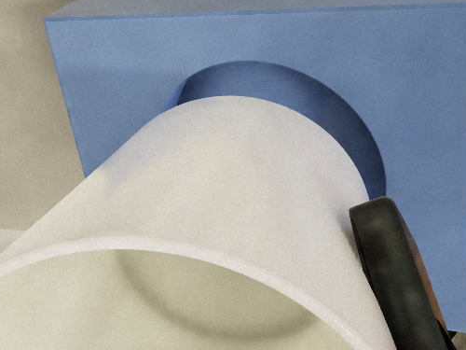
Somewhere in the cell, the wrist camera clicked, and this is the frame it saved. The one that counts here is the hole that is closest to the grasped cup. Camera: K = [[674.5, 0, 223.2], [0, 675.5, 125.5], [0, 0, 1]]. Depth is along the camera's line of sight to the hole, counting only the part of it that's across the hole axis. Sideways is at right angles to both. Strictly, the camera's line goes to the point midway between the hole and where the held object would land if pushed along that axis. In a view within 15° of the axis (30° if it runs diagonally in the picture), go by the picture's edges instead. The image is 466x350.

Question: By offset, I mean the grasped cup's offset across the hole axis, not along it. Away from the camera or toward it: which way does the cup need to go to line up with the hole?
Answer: away
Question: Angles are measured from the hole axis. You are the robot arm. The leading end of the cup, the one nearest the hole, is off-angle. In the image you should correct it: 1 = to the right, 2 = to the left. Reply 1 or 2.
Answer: 1
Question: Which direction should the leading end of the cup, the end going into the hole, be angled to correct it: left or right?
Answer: right
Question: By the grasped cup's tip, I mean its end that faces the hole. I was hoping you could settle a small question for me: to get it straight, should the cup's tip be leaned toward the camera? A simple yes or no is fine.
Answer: Yes
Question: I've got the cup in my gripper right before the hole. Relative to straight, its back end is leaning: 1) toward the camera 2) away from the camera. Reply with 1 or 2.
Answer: 1
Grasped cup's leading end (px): (235, 223)
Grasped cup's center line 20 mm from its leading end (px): (222, 263)
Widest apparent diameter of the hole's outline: 246 px
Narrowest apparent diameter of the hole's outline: 198 px
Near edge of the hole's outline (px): (320, 81)
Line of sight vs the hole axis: 36 degrees
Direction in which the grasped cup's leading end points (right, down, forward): [0.16, -0.30, 0.94]
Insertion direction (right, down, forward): [0.36, -0.44, 0.82]
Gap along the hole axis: 28.7 mm
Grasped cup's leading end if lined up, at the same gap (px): (225, 232)
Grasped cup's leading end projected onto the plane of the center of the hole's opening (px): (270, 166)
